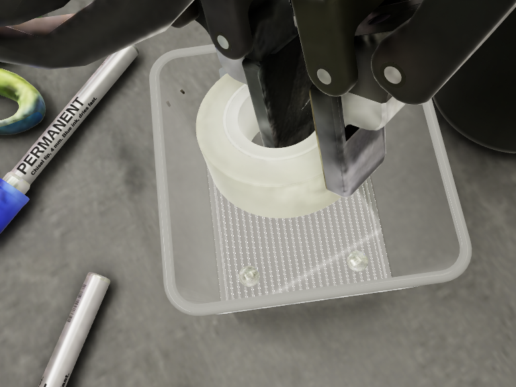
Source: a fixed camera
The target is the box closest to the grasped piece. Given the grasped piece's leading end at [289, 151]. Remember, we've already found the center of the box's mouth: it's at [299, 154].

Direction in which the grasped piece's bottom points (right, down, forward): [0.16, 0.53, 0.83]
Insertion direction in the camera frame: [0.05, 0.34, 0.94]
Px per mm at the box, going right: 2.9
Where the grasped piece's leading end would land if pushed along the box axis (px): [289, 161]

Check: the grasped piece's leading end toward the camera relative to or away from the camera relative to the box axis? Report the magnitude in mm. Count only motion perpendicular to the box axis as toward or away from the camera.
Toward, 2.9 mm

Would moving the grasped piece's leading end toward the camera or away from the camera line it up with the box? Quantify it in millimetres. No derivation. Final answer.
Away, 2.9 mm

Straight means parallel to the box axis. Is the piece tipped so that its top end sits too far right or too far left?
left

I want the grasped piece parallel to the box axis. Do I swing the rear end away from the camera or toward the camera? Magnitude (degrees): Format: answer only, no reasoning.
Toward, 12°
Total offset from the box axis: 4.4 mm
